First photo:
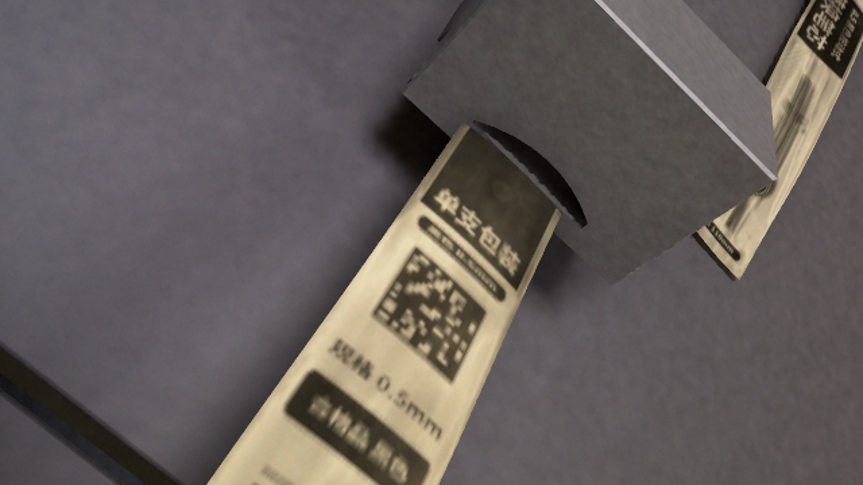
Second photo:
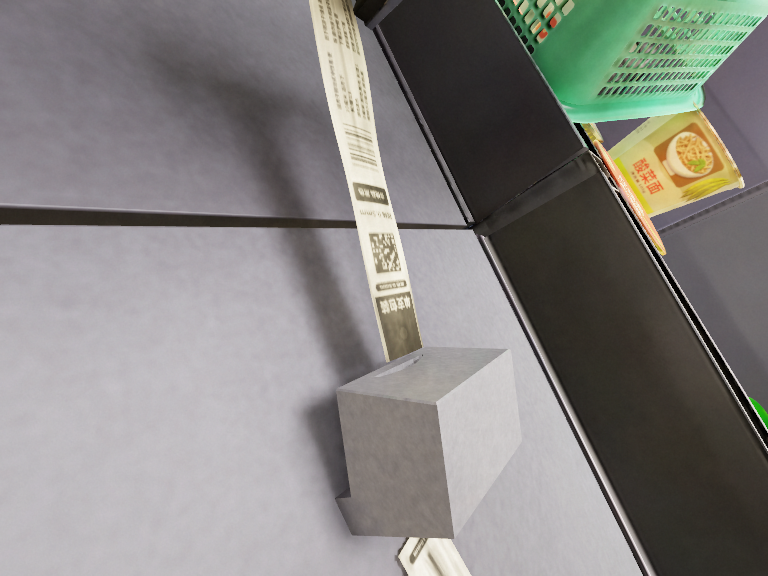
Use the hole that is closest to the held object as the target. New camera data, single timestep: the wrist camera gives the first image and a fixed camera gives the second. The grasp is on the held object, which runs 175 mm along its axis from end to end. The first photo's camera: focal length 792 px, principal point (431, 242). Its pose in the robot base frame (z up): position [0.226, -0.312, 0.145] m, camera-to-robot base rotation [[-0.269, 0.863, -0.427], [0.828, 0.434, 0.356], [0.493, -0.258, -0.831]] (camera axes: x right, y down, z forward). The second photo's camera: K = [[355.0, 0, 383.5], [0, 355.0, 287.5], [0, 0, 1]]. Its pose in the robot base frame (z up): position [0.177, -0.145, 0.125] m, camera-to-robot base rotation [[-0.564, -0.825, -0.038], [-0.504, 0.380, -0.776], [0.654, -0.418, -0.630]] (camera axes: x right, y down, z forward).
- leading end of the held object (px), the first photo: (514, 167)
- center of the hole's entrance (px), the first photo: (537, 168)
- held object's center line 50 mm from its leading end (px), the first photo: (413, 347)
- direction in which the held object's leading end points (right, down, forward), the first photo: [0.37, -0.60, 0.71]
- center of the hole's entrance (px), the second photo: (405, 365)
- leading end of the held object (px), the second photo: (407, 354)
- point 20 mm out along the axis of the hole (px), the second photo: (399, 314)
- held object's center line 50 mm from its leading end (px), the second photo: (382, 233)
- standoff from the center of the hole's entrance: 3.3 mm
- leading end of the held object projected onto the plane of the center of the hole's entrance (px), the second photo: (408, 362)
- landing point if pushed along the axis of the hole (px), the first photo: (518, 159)
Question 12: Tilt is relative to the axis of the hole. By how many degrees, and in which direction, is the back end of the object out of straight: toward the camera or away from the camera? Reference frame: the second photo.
5°, away from the camera
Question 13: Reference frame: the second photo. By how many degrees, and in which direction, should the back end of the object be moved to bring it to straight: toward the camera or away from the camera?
5°, toward the camera
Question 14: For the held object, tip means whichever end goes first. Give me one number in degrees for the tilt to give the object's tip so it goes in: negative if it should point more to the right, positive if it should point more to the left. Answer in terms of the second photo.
+4°
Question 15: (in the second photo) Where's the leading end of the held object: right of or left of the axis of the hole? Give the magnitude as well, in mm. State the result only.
right, 1.3 mm
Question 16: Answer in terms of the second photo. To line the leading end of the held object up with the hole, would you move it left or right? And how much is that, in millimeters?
left, 1.3 mm
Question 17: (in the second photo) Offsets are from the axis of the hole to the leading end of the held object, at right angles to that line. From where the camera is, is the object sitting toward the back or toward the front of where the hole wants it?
back
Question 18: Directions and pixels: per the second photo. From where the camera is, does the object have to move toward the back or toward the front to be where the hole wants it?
front
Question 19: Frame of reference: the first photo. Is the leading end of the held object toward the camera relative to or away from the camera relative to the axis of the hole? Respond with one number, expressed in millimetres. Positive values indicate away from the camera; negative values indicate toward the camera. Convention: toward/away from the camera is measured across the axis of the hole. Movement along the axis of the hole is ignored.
-0.4
